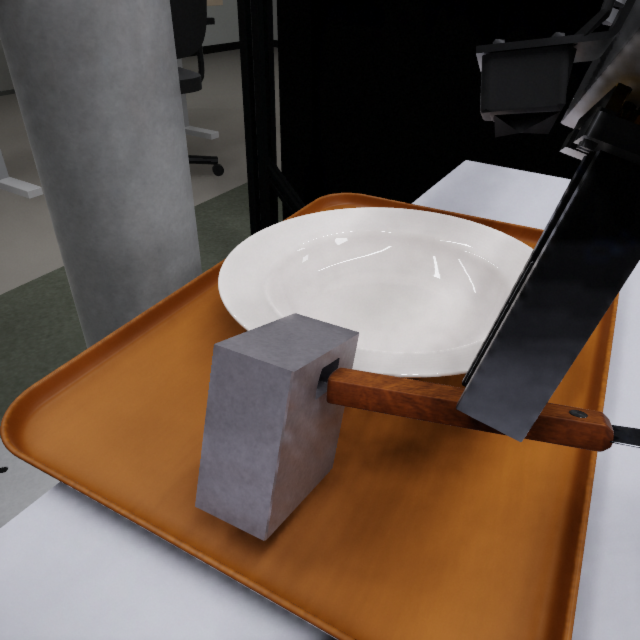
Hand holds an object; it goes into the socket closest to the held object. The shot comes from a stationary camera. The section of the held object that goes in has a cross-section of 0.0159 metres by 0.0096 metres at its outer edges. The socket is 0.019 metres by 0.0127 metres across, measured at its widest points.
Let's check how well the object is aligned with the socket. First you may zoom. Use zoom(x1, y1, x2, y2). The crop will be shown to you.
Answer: zoom(270, 310, 460, 500)
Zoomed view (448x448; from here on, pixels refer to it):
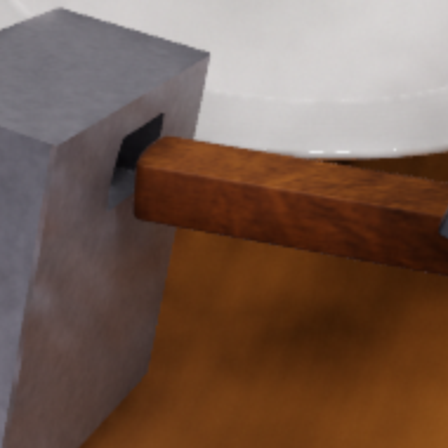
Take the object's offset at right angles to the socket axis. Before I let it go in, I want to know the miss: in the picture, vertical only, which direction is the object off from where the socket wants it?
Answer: Down
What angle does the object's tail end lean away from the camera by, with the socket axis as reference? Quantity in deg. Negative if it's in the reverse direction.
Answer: +3.8
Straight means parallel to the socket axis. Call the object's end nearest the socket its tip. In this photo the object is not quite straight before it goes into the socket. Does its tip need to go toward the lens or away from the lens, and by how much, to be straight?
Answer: Away from the lens, 3.8°
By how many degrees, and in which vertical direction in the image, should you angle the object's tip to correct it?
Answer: 8.7° up
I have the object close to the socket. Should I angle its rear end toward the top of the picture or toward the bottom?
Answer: Bottom
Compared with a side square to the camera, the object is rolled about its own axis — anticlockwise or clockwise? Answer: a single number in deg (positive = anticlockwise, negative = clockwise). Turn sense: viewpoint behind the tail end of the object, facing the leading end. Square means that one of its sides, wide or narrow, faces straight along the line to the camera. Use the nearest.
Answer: +24.2
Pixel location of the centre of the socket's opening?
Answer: (136, 160)
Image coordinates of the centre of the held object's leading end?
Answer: (141, 175)
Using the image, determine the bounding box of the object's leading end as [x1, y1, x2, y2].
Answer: [126, 132, 156, 219]
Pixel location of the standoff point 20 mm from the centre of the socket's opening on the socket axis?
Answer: (248, 199)
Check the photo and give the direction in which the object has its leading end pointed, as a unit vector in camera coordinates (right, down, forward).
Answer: [-0.95, -0.13, 0.29]
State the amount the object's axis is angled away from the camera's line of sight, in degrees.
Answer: 75.4°
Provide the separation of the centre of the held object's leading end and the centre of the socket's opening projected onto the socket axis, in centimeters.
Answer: 0.2 cm
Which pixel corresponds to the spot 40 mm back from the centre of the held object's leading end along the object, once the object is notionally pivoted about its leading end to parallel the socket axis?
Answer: (375, 256)
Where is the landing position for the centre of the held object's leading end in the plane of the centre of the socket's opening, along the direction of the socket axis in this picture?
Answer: (132, 172)
